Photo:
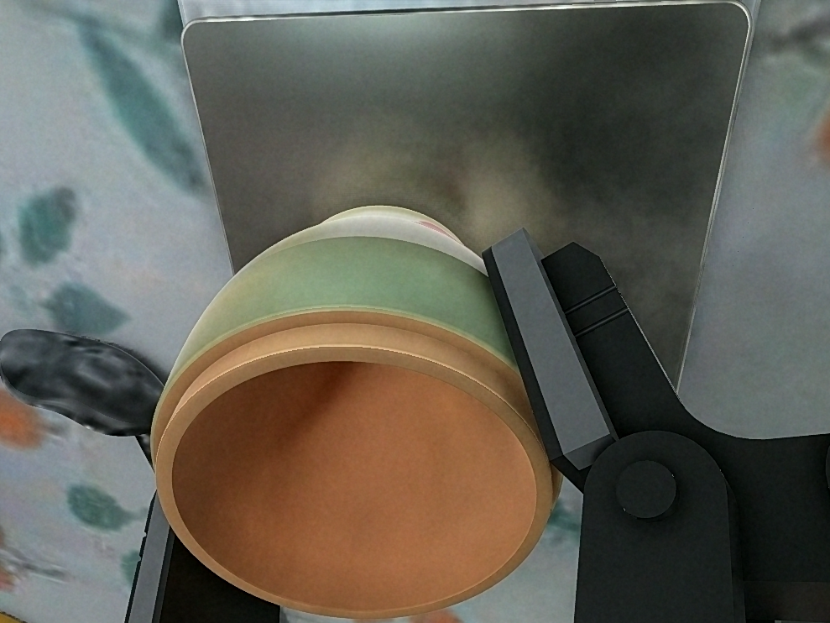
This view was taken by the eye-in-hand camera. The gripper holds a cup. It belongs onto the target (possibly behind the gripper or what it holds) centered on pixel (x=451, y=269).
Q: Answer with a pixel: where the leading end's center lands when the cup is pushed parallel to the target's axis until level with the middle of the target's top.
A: (390, 282)

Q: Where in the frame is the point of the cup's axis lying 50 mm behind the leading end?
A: (360, 474)

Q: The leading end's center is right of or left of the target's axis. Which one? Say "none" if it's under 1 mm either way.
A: left

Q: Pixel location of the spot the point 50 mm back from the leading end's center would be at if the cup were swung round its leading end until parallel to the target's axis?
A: (307, 462)

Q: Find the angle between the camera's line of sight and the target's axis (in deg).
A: 26°

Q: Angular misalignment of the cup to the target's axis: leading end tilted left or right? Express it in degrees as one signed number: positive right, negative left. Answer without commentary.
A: -9

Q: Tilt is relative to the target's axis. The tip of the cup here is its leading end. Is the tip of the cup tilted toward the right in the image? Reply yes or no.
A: no

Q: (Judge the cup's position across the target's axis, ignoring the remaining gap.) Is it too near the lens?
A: No

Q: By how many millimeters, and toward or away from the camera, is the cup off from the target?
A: 8.3 mm away from the camera.

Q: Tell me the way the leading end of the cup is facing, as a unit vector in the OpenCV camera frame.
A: [0.00, -0.54, 0.84]

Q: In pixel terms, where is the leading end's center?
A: (384, 295)

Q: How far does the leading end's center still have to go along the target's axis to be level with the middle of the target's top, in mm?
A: 5.8 mm
